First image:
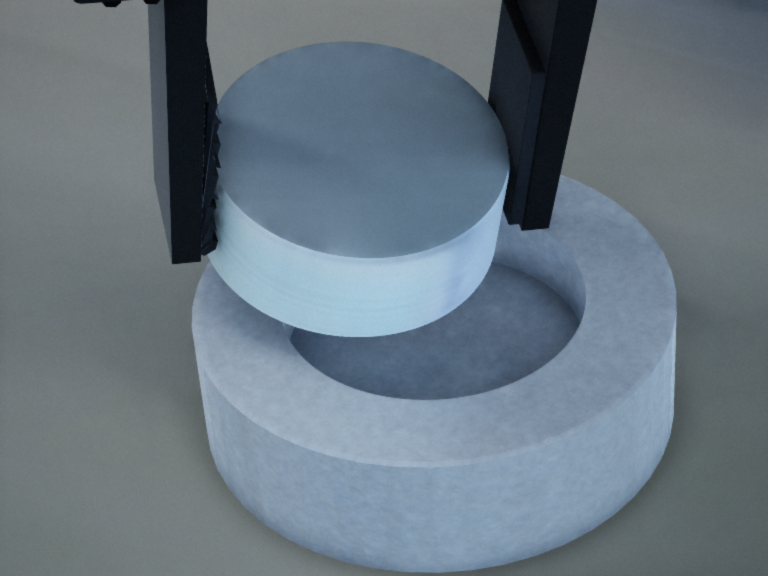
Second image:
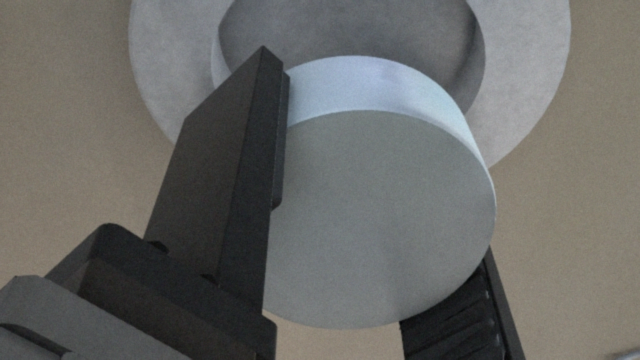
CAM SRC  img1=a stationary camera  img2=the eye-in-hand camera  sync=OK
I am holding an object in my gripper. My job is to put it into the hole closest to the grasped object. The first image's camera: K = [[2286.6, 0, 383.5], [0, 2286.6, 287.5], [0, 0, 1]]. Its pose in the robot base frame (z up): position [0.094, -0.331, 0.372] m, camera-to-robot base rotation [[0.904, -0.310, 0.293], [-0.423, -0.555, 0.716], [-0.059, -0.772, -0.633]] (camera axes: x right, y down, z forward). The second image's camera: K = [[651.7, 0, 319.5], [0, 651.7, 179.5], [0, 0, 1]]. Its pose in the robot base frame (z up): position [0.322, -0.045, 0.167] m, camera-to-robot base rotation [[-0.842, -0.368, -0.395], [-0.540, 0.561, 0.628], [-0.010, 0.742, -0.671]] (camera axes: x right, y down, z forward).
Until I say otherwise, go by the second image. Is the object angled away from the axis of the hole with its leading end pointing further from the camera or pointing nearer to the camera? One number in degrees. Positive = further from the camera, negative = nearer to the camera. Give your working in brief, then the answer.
Leading end at [345, 172]
20 mm back along its center line: [352, 218]
If it were straight, that would be at [347, 230]
The difference has a component of 10.6 px nearer to the camera
At about 2.48 px/mm, that's 10.6 / 2.48 = 4.3 mm
Its rear end leans asin(4.3 / 20) = 12° that way, so its leading end points further from the camera
Final answer: 12

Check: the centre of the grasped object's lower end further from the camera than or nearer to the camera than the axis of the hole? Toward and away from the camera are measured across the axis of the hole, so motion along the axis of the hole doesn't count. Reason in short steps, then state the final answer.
The second image: leading end at [345, 172], hole at [347, 76]
The first image: leading end at [348, 223], hole at [432, 297]
Let g be the gap along the axis, d the offset away from the second image's camera, and s the offset to the right in the second image
s ≈ -1.0 mm
In the second image it looks 25.8 mm out along the axis: 0.63 g + 0.78 d = 25.8
In the first image it looks -18.6 mm across the axis (right is positive): -0.86 d - 0.51 s = -18.6
Solving: g = 13.4 mm, d = 22.2 mm
Final answer: further

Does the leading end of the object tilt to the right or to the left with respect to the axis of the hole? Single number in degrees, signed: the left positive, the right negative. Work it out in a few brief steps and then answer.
Leading end at [345, 172]
20 mm back along its center line: [352, 218]
If it were straight, that would be at [347, 230]
The difference has a component of 6.0 px to the right
At about 4.0 px/mm, that's 6.0 / 4.0 = 1.5 mm
Its rear end leans asin(1.5 / 20) = 4° that way, so its leading end points to the left
Final answer: 4

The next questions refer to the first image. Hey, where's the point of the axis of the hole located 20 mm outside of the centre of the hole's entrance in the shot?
[428, 229]

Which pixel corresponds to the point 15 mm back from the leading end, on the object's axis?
[353, 179]

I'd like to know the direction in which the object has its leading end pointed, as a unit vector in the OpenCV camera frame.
[-0.09, 0.65, 0.75]

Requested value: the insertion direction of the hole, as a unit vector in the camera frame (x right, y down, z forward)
[0.06, 0.77, 0.63]

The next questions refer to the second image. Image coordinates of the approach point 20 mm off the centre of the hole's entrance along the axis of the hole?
[348, 129]

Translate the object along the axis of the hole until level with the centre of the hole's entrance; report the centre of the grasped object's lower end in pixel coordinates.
[345, 137]

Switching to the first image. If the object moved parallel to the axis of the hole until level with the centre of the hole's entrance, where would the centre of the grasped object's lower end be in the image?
[352, 268]

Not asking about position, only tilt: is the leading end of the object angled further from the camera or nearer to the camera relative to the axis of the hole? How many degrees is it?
10° further

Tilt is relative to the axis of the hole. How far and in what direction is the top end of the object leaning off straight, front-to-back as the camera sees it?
10° toward the camera
